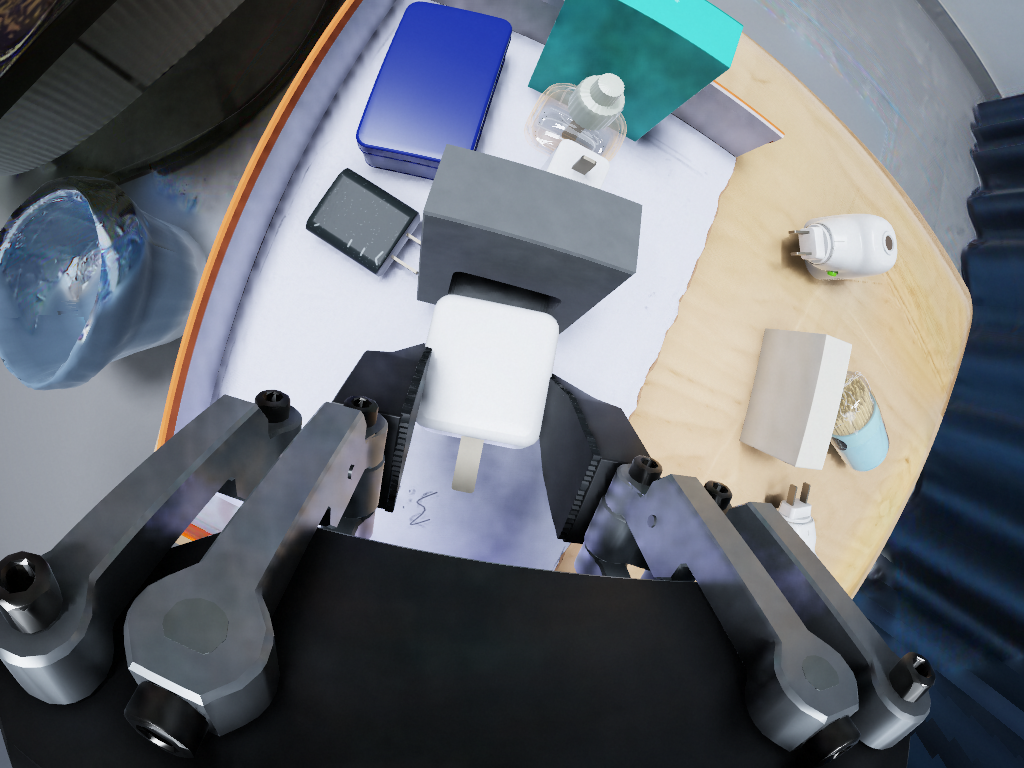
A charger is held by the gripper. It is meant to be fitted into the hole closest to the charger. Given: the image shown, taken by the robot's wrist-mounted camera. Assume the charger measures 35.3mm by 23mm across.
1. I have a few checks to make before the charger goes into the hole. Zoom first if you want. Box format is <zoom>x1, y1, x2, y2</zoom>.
<zoom>320, 60, 740, 480</zoom>
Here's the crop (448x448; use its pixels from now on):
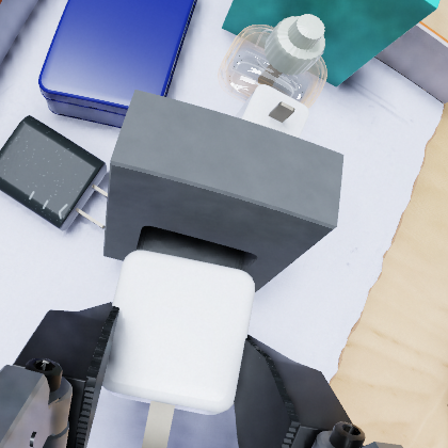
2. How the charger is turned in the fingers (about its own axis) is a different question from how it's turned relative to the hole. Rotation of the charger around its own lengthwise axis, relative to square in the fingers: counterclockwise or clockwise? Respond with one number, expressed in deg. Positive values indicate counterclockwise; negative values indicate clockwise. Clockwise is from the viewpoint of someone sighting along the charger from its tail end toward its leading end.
6
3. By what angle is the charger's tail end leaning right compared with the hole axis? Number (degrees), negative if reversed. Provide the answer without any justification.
1
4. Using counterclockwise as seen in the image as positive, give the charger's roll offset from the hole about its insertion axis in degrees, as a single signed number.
8
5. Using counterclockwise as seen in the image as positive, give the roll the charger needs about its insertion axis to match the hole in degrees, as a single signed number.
-8
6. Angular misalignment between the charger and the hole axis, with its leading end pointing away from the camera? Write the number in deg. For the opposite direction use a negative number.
-1
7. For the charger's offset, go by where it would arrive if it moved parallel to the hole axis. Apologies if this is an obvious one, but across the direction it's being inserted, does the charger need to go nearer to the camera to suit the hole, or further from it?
further
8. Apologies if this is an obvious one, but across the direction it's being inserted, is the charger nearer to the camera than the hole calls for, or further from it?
nearer
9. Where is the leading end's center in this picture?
[190, 269]
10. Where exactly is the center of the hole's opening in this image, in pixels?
[194, 253]
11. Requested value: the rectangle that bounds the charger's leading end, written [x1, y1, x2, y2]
[132, 244, 253, 291]
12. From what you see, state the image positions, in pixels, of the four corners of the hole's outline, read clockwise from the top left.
[142, 223], [260, 255], [238, 278], [135, 251]
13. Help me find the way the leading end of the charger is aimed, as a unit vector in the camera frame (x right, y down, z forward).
[0.19, -0.97, 0.18]
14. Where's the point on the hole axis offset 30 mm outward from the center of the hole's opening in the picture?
[174, 342]
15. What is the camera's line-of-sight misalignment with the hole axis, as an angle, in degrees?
68
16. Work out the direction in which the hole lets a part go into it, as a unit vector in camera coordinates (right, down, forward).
[0.19, -0.96, 0.20]
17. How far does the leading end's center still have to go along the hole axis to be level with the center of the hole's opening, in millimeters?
12.5 mm
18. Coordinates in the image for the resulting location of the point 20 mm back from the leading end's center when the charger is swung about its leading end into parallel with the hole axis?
[175, 338]
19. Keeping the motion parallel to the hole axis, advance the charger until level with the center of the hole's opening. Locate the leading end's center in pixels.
[199, 229]
